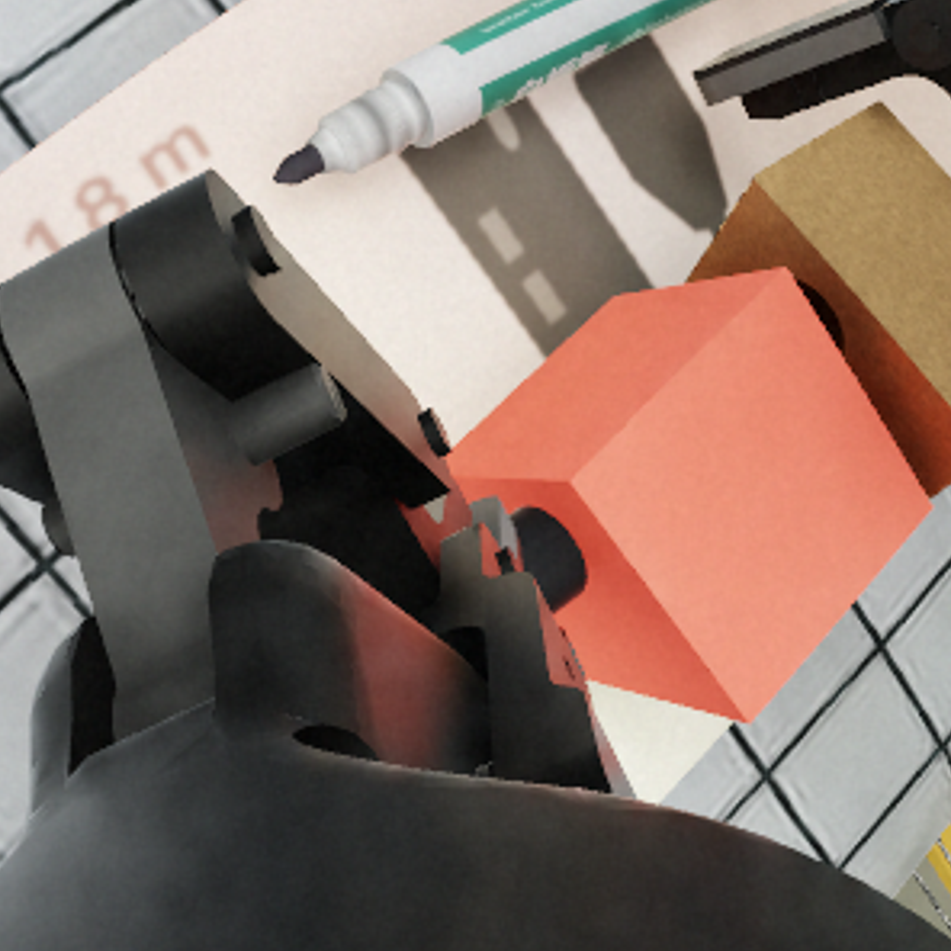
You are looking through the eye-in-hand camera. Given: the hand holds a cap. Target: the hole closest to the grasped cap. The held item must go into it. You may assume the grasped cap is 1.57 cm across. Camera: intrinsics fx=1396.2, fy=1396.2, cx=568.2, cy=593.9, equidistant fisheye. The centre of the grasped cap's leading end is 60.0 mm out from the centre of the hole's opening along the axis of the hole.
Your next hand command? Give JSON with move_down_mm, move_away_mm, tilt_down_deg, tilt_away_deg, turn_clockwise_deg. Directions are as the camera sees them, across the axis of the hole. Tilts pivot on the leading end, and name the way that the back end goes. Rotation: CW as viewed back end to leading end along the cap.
{"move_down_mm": -5.3, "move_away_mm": -1.5, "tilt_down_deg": 1, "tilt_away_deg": 9, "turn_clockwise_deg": 0}

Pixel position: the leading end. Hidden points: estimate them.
[549, 551]

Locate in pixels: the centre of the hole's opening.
[804, 323]

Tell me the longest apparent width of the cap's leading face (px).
107

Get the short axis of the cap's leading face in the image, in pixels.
55

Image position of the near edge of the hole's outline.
[829, 304]

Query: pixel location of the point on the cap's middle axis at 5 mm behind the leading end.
[525, 568]

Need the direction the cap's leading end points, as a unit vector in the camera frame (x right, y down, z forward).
[0.69, -0.52, 0.51]

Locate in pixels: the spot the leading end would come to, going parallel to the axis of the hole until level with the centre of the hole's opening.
[818, 352]

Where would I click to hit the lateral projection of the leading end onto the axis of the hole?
[531, 520]

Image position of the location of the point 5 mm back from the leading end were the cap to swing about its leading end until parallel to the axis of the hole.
[524, 570]
